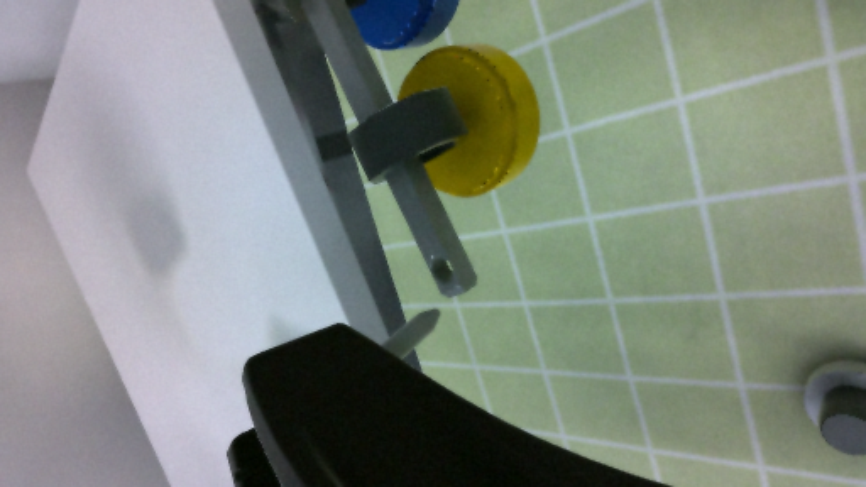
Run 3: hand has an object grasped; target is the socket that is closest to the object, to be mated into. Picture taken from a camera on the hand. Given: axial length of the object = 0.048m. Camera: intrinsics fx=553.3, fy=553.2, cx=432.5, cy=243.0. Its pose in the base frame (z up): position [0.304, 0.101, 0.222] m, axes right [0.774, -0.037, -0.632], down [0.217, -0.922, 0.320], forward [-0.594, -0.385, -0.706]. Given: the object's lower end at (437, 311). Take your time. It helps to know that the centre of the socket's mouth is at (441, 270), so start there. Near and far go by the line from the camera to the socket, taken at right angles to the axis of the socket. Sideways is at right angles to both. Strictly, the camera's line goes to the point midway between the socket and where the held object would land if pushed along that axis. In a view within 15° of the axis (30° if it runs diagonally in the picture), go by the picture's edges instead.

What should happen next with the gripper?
Swing the object's rear end 6° up in the image and 3° farther from the camera, pivoting on its leading end. Move the object 8.4 mm up in the image and 5.7 mm farther from the camera. Then guide it straight in.

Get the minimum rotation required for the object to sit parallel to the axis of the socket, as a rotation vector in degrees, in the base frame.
[-3, -6, 0]

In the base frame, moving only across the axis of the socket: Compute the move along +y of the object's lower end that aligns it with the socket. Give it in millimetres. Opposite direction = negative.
2.9

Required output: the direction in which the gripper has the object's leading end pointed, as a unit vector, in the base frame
[-0.11, 0.04, -0.99]

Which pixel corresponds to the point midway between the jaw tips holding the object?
(279, 390)

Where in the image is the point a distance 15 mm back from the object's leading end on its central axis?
(400, 344)

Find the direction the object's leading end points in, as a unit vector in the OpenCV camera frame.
[0.54, -0.38, 0.75]

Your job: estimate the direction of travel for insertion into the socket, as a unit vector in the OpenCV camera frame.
[0.63, -0.32, 0.71]

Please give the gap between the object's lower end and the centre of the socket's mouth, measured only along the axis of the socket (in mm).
14.1 mm

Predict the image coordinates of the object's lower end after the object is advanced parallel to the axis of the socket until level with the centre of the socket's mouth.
(471, 289)

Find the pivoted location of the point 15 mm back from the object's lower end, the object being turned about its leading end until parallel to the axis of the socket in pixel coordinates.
(395, 339)
